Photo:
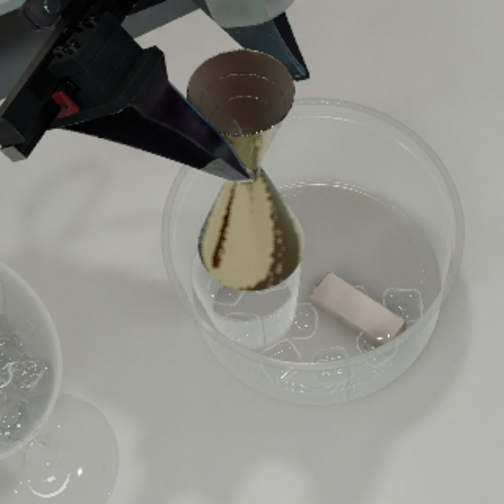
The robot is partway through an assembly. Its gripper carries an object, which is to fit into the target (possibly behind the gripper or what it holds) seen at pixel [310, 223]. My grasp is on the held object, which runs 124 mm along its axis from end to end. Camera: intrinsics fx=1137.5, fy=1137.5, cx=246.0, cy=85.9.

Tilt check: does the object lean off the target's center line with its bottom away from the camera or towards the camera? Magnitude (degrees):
Towards, 3°

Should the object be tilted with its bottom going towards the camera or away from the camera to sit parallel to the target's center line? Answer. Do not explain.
Away

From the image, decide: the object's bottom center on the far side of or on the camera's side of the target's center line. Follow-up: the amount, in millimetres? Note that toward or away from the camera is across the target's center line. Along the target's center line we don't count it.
Camera's side, 12.1 mm

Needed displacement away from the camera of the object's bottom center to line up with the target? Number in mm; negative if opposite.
12.1

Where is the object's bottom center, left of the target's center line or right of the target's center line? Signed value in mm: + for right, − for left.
-30.7
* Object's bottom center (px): (251, 243)
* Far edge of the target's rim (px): (293, 104)
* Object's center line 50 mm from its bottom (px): (247, 189)
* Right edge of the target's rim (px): (453, 204)
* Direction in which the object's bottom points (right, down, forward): [0.04, 0.60, 0.80]
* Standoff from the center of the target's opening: 10.8 mm
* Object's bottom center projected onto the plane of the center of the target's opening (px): (253, 252)
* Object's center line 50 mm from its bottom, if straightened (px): (242, 194)
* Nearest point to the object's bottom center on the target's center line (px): (310, 213)
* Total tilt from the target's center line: 4°
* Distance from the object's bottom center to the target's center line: 33.0 mm
